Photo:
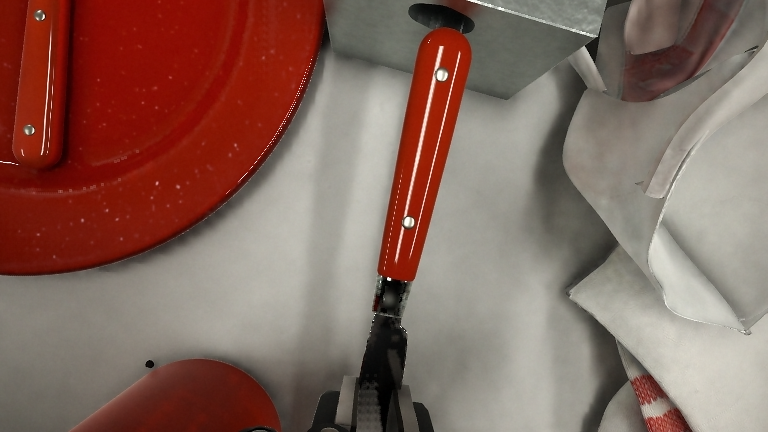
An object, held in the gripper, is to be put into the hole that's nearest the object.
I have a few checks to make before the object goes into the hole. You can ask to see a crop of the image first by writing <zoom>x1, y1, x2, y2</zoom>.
<zoom>380, 0, 660, 280</zoom>
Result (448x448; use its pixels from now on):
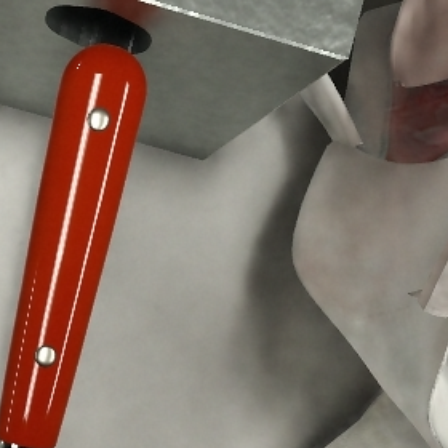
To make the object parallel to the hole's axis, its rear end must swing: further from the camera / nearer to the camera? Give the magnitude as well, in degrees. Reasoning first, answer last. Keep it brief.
If it were straight, the object would be seen about 63° from end-on
It's seen about 68° from end-on
Its rear end leans 68 - 63 = 5° further from the camera, so its leading end points nearer to the camera
=> 5 degrees nearer
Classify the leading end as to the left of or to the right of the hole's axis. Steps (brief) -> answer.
Leading end at x=112, y=46, hole at x=98, y=31
Gap along the axis ≈ 2.5 mm
Pushed straight in, it lands at x=115, y=35
Its miss has a component of 18.0 px to the right
Scale that way ≈ 4.71 px/mm
Offset = 18.0 / 4.71 = 3.8 mm
=> Right
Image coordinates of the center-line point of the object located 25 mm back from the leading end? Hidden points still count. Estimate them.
x=86, y=164
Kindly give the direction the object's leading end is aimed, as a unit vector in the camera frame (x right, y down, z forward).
[0.21, -0.97, -0.10]
